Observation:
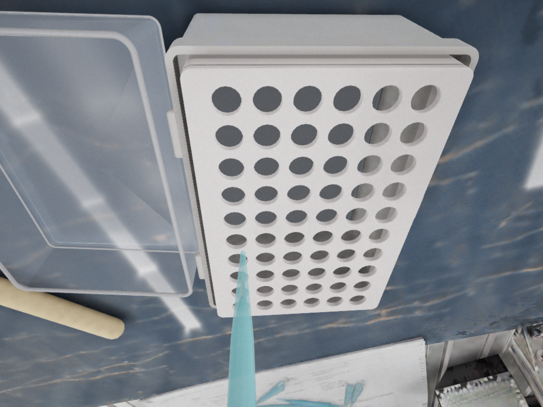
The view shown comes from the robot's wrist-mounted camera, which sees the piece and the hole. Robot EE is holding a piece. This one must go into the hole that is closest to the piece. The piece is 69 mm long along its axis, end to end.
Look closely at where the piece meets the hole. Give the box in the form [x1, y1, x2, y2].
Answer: [170, 190, 320, 340]
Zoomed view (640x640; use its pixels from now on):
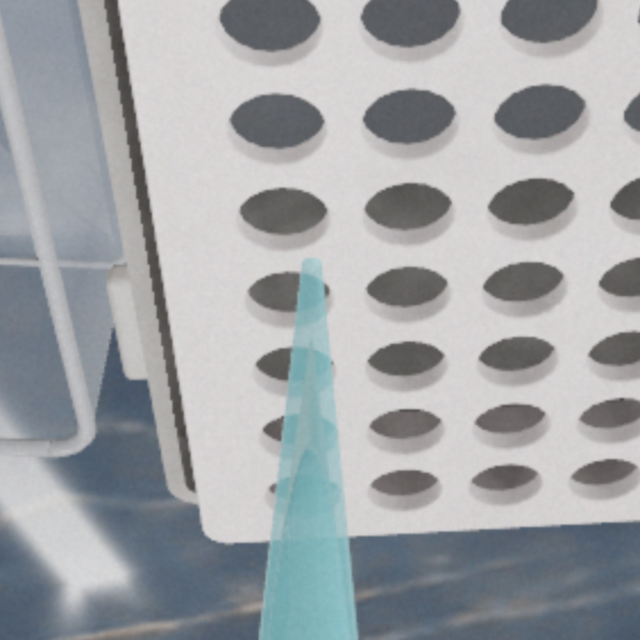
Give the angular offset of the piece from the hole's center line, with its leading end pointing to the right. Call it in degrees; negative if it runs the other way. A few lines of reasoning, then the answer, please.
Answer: Leading end at [311, 263]
20 mm back along its center line: [310, 482]
If it were straight, that would be at [314, 483]
The difference has a component of 4.0 px to the left
At about 14.55 px/mm, that's 4.0 / 14.55 = 0.3 mm
Its rear end leans asin(0.3 / 20) = 1° that way, so its leading end points to the right
Answer: +1
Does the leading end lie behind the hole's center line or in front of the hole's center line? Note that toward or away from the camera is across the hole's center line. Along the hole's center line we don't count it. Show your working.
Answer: Leading end at [311, 263], hole at [283, 221]
Gap along the axis ≈ 6.6 mm
Pushed straight in, it lands at [311, 204]
Its miss has a component of 16.9 px toward the viewer
Scale that way ≈ 8.18 px/mm
Offset = 16.9 / 8.18 = 2.1 mm
Answer: In front
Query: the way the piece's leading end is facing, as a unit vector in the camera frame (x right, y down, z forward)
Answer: [-0.06, -0.64, 0.76]
